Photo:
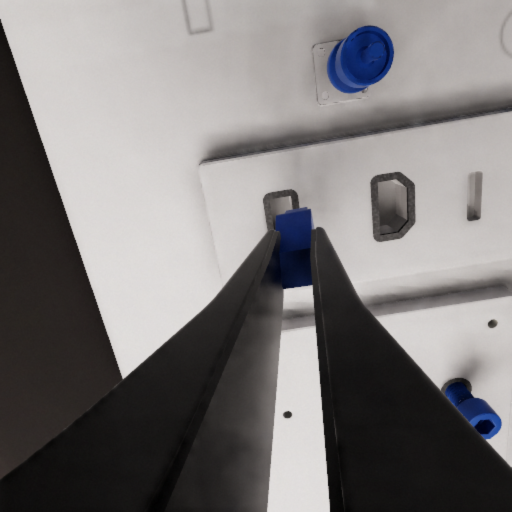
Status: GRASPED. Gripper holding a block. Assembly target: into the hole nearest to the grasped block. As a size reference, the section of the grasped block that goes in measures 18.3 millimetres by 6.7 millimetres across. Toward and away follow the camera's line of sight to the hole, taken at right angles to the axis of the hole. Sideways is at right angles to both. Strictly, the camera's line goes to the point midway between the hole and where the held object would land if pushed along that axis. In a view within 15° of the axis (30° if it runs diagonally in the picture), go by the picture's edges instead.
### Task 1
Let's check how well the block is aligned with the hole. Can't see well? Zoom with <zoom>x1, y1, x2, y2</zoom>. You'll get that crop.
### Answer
<zoom>230, 180, 350, 300</zoom>
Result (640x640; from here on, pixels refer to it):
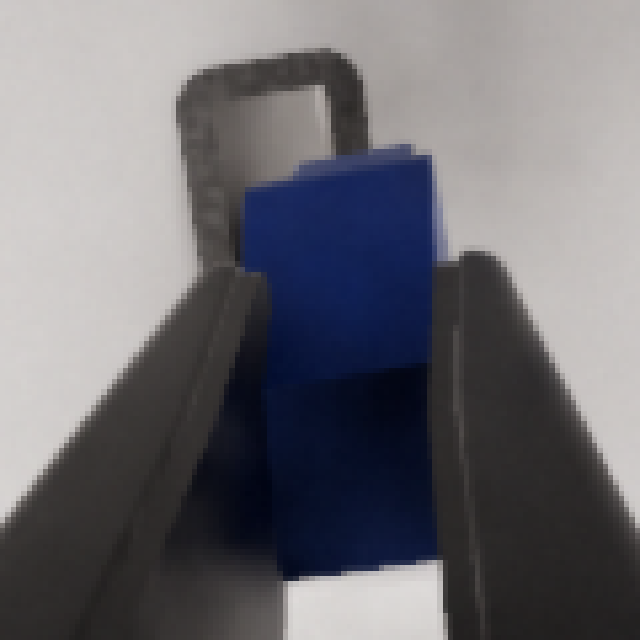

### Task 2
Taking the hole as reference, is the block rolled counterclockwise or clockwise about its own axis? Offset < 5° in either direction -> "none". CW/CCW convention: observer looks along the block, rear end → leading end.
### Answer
none

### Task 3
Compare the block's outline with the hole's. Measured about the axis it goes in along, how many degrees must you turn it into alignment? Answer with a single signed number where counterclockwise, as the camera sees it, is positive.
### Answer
-3.7 degrees

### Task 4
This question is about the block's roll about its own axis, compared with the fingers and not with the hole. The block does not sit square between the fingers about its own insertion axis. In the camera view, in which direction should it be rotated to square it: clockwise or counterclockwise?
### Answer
Clockwise

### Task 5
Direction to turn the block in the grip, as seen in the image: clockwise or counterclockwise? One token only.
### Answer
clockwise

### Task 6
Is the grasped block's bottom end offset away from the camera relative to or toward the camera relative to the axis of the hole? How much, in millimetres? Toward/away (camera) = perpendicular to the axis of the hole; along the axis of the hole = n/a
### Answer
2.4 mm away

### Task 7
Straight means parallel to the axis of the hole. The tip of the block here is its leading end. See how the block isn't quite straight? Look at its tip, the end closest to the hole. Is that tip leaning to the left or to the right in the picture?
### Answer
Right

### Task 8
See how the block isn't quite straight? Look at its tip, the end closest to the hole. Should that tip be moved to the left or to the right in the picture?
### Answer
Left

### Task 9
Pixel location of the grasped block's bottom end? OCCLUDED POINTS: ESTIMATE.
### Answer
(383, 305)

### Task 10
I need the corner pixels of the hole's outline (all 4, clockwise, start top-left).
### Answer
(209, 101), (328, 82), (365, 375), (252, 392)

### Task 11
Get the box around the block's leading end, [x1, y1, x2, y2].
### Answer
[296, 142, 467, 458]

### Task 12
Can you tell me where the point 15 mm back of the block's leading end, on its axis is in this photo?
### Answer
(370, 393)

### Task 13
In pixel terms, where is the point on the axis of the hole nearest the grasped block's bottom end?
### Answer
(309, 295)

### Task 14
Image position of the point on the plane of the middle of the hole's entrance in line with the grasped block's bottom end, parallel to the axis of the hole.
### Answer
(356, 251)
